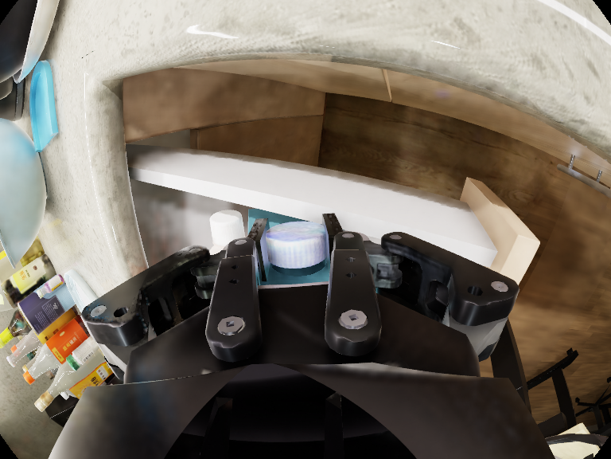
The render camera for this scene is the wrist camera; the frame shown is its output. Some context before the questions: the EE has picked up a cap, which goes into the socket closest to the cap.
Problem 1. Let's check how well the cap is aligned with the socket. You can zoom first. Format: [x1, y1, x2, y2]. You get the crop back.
[260, 210, 380, 330]
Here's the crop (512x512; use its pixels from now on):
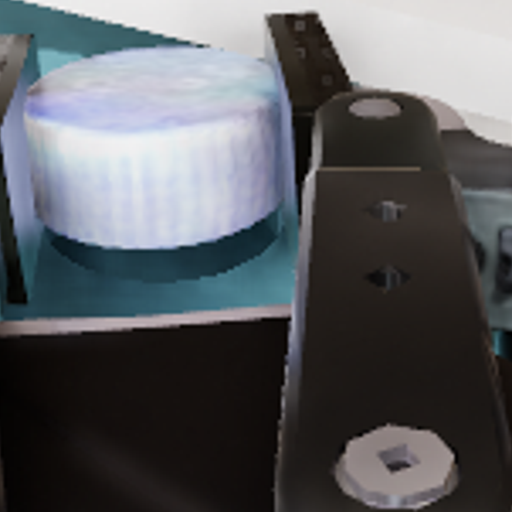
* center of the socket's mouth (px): (163, 207)
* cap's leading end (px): (159, 189)
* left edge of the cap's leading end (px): (31, 198)
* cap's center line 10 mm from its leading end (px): (153, 115)
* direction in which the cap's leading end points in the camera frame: [0.06, 0.94, 0.33]
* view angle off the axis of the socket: 57°
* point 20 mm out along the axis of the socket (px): (160, 78)
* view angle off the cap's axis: 65°
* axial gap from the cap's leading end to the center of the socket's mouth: 9.4 mm
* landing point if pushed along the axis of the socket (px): (161, 250)
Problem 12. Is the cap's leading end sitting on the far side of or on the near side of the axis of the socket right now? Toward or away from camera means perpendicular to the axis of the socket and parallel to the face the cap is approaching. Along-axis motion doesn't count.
near side
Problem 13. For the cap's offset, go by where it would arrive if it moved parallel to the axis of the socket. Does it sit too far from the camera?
No.
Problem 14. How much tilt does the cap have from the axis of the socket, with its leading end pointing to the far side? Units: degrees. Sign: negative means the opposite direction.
-7
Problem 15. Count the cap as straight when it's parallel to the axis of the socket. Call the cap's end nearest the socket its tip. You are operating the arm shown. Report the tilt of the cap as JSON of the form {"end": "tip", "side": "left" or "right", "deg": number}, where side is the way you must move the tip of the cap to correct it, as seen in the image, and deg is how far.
{"end": "tip", "side": "left", "deg": 3}
